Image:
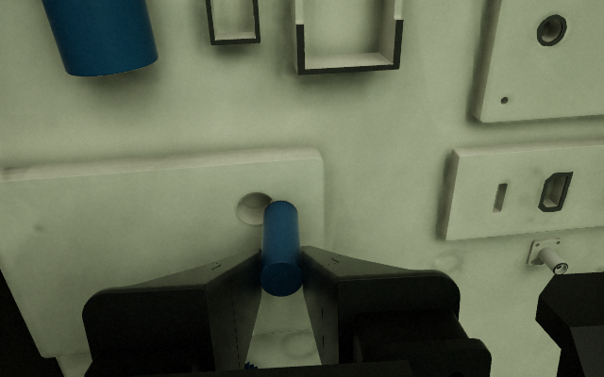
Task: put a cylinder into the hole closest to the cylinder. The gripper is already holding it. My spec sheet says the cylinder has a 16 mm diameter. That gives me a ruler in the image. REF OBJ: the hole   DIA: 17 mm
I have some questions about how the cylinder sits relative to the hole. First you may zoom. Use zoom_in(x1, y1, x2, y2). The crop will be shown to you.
zoom_in(170, 160, 340, 330)
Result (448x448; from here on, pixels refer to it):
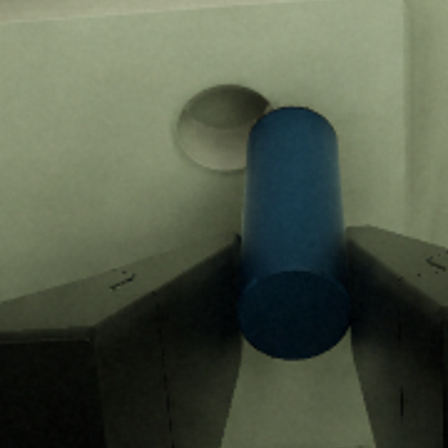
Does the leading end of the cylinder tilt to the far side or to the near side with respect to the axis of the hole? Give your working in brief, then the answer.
If it were straight, the cylinder would be seen about 33° from end-on
It's seen about 28° from end-on
Its tail end leans 33 - 28 = 5° to the near side, so its leading end points to the far side
So: far side
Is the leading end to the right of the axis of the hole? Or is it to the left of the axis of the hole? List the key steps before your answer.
Leading end at [292, 145], hole at [227, 128]
Gap along the axis ≈ 1.3 mm
Pushed straight in, it lands at [292, 141]
Its miss has a component of 62.6 px right
Scale that way ≈ 5.73 px/mm
Offset = 62.6 / 5.73 = 10.9 mm
So: right
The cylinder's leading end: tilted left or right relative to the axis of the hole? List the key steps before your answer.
Leading end at [292, 145]
30 mm back along its center line: [293, 238]
If it were straight, that would be at [307, 251]
The difference has a component of 13.0 px left
At about 6.55 px/mm, that's 13.0 / 6.55 = 2.0 mm
Its tail end leans asin(2.0 / 30) = 4° that way, so its leading end points right
So: right
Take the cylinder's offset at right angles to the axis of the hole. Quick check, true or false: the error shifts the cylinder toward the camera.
False
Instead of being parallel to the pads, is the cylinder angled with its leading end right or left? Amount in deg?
left, 1°
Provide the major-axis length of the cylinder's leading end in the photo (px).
91 px
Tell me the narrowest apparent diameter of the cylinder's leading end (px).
80 px
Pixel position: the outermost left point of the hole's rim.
[177, 133]
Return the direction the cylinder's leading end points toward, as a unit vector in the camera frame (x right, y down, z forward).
[-0.05, -0.42, 0.91]
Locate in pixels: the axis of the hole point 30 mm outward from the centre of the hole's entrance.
[233, 233]
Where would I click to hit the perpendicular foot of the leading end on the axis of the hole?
[228, 132]
